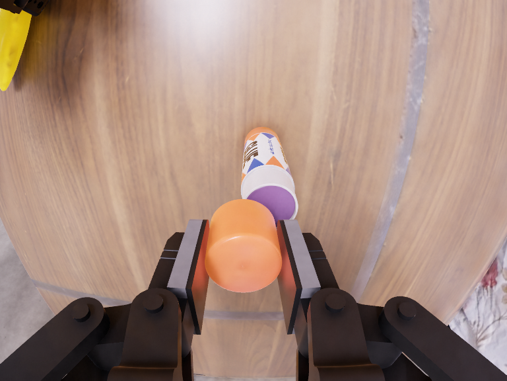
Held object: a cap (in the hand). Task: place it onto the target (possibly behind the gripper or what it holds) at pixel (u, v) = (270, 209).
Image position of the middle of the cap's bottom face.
[242, 228]

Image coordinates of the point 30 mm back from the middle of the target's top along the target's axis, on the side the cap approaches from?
[275, 255]

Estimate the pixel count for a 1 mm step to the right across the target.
2.3

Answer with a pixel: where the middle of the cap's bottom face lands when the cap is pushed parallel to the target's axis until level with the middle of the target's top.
[243, 216]

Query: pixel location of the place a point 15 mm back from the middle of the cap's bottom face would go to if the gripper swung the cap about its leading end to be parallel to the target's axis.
[241, 252]

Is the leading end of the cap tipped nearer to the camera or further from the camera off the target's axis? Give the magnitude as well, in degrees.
4° further

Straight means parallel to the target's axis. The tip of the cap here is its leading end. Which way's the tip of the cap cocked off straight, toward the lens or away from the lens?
Away

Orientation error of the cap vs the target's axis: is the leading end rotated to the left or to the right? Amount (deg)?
2° left

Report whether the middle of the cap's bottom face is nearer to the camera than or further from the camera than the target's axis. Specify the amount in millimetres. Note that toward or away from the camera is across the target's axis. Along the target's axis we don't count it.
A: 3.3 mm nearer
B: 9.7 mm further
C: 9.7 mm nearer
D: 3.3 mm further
D

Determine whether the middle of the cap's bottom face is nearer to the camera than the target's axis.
No
